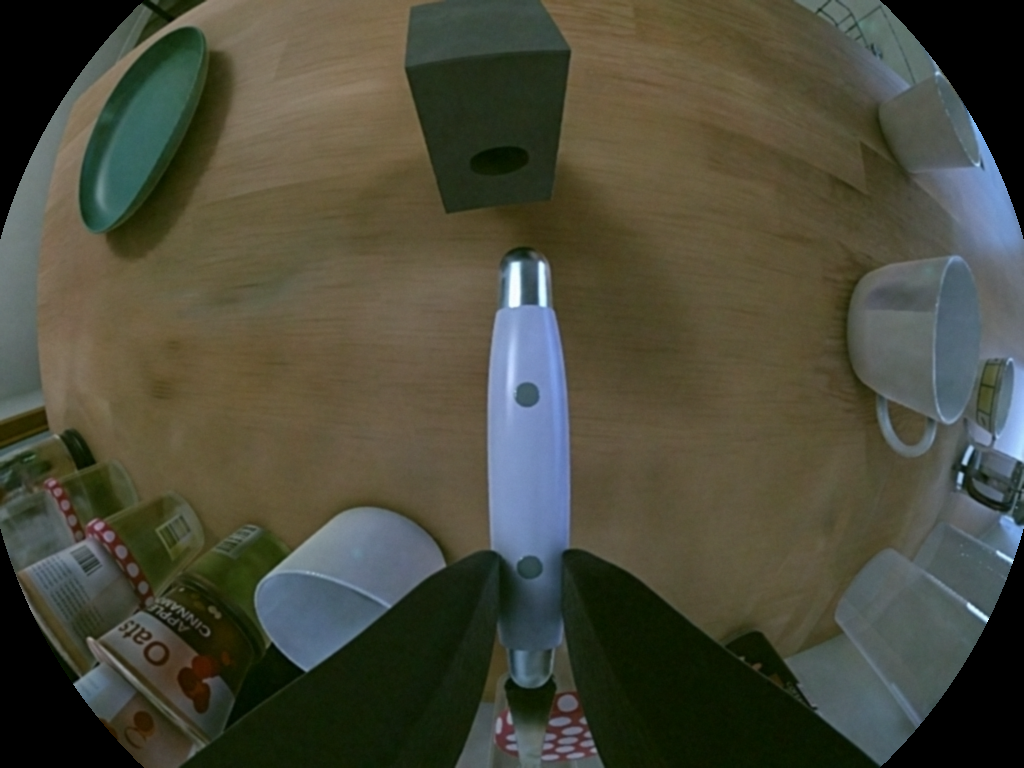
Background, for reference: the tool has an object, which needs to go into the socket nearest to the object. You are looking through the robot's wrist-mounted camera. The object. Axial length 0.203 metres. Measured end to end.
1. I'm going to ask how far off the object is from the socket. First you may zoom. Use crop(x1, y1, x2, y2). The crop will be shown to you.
crop(200, 60, 710, 570)
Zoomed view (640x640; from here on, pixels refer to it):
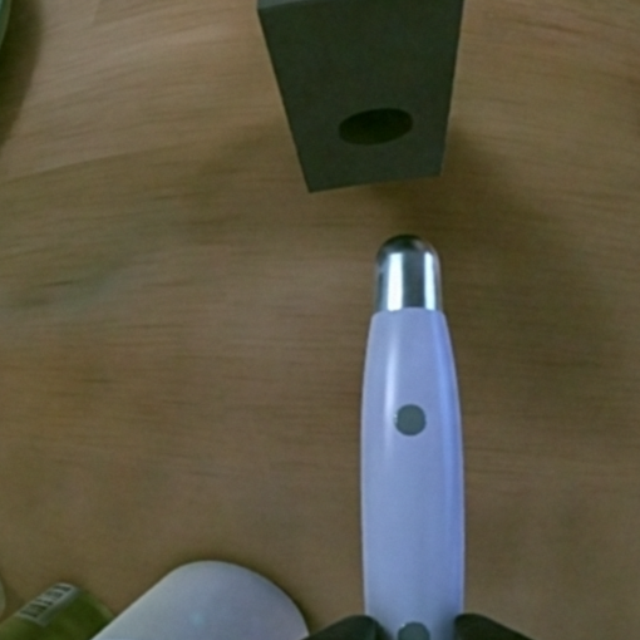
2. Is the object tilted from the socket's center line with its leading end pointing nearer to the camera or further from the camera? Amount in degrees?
4 deg further
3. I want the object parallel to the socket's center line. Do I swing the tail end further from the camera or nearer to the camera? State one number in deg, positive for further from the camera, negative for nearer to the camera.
4
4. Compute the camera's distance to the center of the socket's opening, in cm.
11.6 cm
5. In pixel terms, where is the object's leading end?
[405, 237]
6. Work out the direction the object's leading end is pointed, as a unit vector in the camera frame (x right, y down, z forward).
[-0.01, -0.98, 0.21]
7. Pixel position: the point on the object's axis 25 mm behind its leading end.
[409, 355]
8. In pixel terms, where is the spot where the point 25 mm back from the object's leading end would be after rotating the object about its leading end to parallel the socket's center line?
[427, 356]
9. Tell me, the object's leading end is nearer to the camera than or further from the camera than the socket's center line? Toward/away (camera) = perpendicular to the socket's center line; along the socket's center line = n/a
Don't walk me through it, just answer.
nearer
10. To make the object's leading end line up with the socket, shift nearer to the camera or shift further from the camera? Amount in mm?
2.7 mm further
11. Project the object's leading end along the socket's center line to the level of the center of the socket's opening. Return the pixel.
[381, 118]
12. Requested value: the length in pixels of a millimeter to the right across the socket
4.2
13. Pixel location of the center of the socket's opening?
[375, 127]
